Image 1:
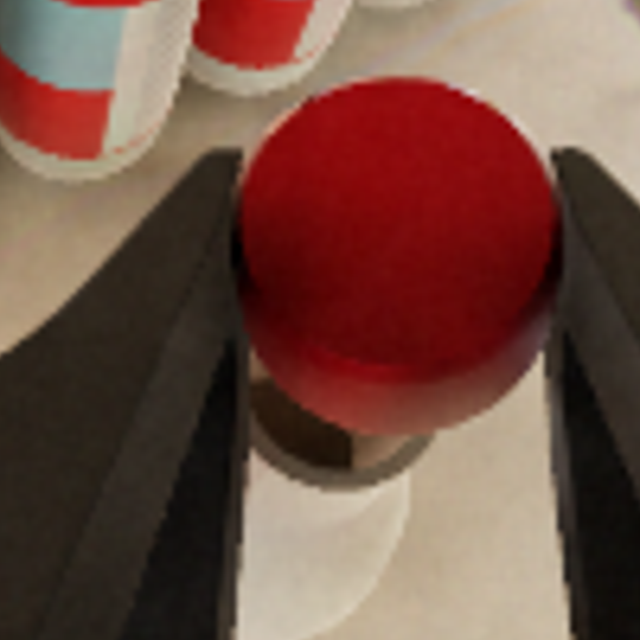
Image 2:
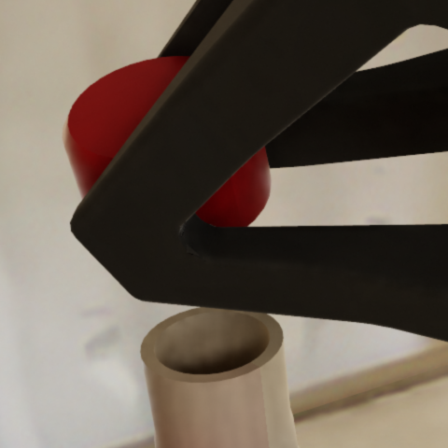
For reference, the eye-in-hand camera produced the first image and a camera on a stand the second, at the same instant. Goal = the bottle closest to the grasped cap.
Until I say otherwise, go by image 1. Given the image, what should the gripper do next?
Swing the grasped cap's upper end 15° to the right, pivoting on its leading end. Shift the grasped cap 1.5 mm toward the bottom of the picture. Then slide it straight on.
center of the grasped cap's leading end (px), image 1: (397, 285)
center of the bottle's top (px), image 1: (336, 381)
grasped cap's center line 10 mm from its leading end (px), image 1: (397, 239)
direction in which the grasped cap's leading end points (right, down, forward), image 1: [-0.03, 0.52, 0.85]
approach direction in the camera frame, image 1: [-0.28, 0.49, 0.82]
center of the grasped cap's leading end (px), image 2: (179, 194)
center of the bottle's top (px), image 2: (211, 341)
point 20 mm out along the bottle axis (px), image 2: (194, 218)
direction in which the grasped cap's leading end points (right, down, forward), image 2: [0.13, 0.68, 0.72]
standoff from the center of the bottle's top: 23.5 mm
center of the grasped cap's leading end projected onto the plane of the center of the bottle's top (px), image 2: (201, 341)
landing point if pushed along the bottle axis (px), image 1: (335, 366)
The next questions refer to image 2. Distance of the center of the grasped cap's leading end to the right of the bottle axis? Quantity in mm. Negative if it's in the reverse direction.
-1.5
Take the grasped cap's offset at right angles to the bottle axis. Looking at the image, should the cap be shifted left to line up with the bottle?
No
